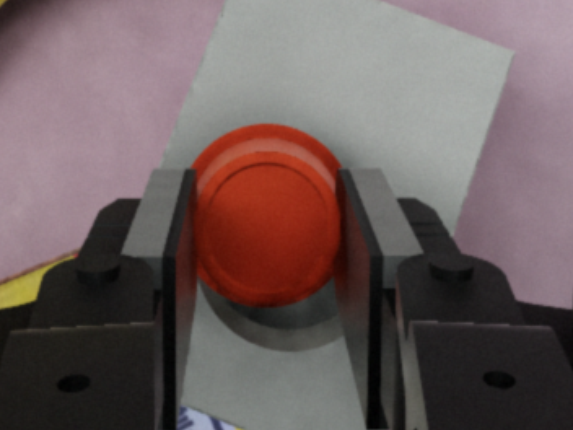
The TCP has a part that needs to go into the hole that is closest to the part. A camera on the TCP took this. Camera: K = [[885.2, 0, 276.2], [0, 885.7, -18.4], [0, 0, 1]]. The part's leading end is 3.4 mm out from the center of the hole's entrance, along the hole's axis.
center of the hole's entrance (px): x=290, y=249
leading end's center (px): x=266, y=213
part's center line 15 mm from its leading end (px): x=266, y=219
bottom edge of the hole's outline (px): x=291, y=351
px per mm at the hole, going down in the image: 5.8
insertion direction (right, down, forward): [-0.01, 0.16, 0.99]
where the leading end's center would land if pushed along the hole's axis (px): x=266, y=211
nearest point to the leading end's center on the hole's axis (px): x=291, y=252
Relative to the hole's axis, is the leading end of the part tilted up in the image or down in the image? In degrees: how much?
1.5 deg down
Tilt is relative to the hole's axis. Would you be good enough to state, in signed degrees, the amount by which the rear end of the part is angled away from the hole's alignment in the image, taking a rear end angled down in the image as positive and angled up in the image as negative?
-1.5°
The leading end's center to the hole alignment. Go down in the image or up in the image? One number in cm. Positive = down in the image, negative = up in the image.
0.66
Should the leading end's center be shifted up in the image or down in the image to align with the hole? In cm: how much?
0.66 cm down
